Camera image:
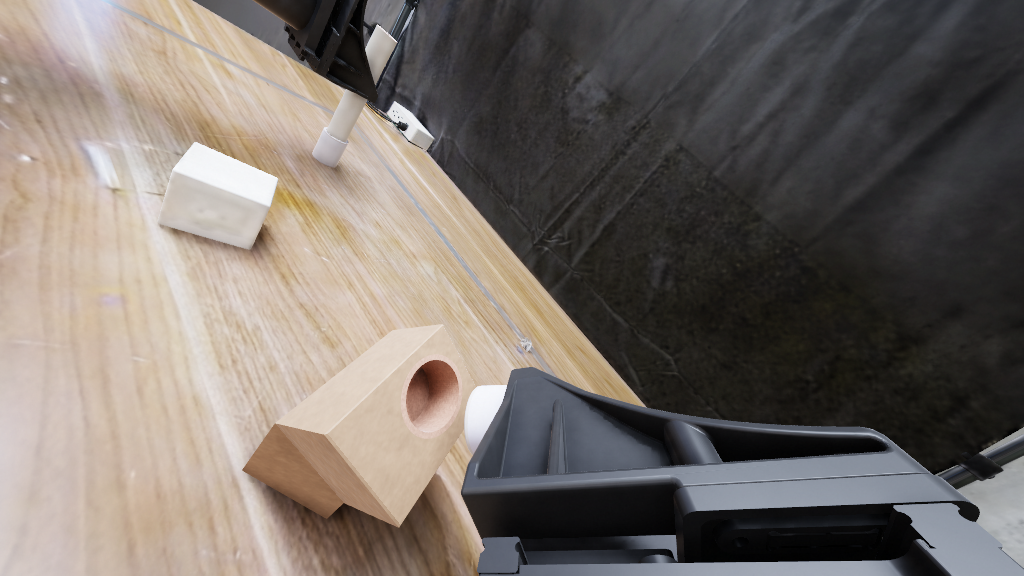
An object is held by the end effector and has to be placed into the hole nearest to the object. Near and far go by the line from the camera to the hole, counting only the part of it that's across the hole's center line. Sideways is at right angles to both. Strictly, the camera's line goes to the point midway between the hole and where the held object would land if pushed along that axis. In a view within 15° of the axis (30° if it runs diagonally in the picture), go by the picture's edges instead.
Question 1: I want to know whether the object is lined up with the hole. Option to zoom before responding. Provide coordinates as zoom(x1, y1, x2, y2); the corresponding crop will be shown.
zoom(390, 300, 570, 480)
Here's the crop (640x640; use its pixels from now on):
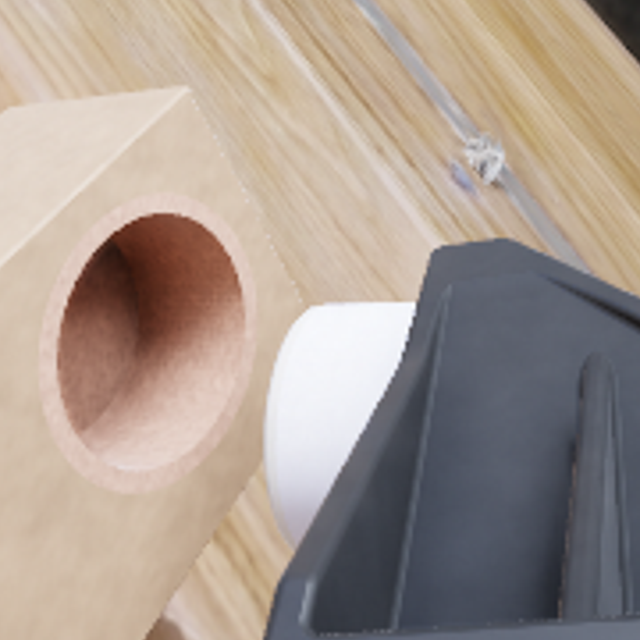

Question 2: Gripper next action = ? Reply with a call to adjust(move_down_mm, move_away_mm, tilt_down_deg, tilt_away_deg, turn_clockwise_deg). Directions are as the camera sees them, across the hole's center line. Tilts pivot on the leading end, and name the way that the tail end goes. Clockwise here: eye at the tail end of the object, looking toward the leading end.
adjust(-10.4, -11.2, 4, -15, 0)

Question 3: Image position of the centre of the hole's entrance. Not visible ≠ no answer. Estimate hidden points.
x=159, y=337

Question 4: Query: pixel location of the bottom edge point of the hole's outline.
x=137, y=470

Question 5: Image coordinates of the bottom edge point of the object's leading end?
x=309, y=558

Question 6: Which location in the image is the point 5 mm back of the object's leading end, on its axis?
x=347, y=426

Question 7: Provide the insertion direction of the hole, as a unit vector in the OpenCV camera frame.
[-0.83, 0.15, 0.54]

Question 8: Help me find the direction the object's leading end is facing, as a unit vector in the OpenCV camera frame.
[-0.94, 0.12, 0.31]

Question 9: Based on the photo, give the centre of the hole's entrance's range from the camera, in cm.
18.0 cm

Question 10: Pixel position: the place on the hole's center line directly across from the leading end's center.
x=273, y=344

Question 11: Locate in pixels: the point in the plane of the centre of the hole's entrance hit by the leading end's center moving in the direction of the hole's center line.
x=201, y=413

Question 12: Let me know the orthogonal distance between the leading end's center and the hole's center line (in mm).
15.3 mm
